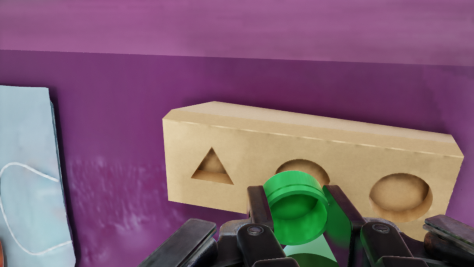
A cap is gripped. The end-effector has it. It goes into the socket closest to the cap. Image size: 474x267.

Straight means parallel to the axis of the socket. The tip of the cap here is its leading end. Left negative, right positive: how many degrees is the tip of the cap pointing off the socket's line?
-17°

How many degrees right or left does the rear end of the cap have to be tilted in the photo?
17° left.

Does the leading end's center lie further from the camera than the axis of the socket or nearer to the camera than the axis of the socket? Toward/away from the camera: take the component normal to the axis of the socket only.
Nearer

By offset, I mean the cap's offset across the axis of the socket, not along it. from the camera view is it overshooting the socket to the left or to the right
to the left

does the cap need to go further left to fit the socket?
no

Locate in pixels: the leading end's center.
(289, 195)

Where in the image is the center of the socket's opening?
(301, 183)

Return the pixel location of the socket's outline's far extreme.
(297, 206)

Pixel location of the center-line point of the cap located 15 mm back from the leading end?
(295, 216)

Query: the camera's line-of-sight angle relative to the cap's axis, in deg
38 degrees

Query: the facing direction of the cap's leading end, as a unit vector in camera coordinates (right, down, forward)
[-0.05, -0.47, 0.88]

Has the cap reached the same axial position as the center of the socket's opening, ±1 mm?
No

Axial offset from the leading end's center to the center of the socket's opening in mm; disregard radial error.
33.2 mm

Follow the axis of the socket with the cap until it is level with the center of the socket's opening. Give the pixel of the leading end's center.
(296, 159)
